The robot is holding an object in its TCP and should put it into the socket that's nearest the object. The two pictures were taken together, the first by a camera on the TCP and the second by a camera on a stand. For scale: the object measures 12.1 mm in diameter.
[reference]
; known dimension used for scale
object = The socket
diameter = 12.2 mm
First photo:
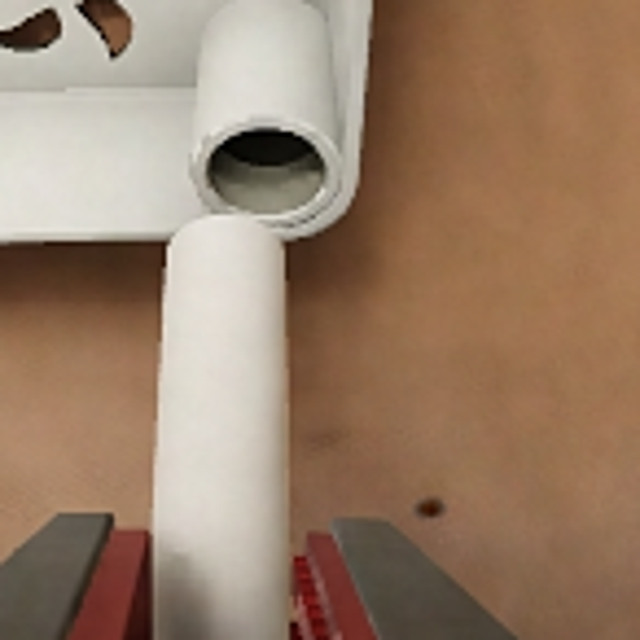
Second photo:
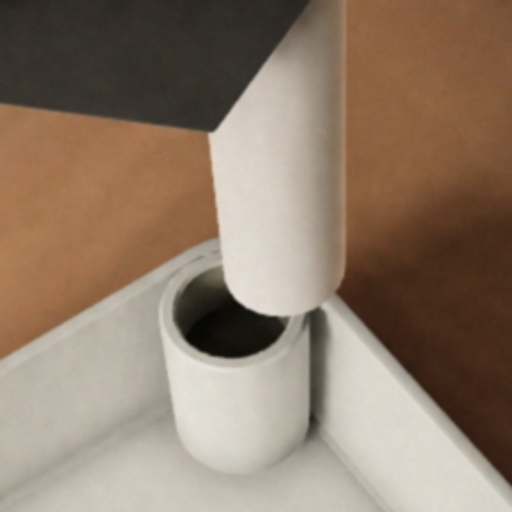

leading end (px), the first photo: (225, 255)
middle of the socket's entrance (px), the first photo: (266, 175)
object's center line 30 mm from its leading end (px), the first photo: (221, 478)
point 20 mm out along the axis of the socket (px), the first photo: (263, 304)
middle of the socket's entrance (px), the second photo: (233, 308)
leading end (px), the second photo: (283, 269)
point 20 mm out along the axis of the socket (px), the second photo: (224, 198)
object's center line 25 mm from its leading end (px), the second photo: (275, 110)
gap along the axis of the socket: 0.0088 m
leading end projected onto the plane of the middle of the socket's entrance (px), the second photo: (285, 314)
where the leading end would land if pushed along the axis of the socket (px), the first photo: (228, 201)

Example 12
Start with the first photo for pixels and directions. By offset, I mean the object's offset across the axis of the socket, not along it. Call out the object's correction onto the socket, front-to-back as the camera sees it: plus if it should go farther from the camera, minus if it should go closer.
-4.0 mm

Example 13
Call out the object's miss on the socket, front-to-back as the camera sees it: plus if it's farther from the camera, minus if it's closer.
+4.0 mm
